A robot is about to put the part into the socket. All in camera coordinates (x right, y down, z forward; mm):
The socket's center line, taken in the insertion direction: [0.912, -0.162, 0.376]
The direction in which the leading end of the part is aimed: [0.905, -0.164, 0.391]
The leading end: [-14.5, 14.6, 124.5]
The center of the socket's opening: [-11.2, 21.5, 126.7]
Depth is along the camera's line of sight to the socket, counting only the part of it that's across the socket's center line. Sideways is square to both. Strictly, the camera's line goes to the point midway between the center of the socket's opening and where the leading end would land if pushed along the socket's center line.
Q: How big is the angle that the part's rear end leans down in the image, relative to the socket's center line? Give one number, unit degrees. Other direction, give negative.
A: 0
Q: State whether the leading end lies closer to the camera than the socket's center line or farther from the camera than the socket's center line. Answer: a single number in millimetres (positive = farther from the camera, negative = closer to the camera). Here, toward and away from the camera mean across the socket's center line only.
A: -2.2
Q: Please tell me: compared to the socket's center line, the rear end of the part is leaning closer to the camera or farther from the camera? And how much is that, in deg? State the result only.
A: Closer, 1 degree
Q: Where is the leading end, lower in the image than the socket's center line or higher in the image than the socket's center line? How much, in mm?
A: Higher, 7.1 mm
